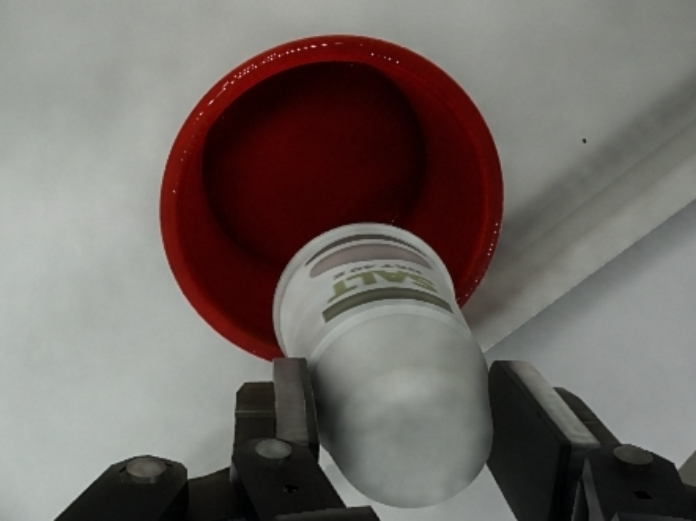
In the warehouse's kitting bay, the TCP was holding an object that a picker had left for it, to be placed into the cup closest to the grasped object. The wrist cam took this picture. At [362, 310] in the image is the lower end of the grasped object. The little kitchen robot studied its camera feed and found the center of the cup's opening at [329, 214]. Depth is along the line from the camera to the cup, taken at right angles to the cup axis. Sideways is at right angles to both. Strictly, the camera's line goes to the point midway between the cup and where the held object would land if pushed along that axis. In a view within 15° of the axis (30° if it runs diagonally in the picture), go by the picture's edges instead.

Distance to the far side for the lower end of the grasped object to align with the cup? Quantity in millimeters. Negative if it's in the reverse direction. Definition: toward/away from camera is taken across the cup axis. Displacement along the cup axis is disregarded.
-21.3
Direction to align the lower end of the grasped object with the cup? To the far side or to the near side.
near side
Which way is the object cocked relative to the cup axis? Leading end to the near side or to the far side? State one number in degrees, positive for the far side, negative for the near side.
-1
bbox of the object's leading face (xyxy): [273, 222, 453, 390]
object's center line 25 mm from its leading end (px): [377, 348]
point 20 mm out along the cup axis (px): [336, 232]
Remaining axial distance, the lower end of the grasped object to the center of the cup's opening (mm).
Hard to tell from nearly end-on: probably 9 to 33 mm. A look from the side would help.
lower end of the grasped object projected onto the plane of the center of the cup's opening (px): [353, 285]
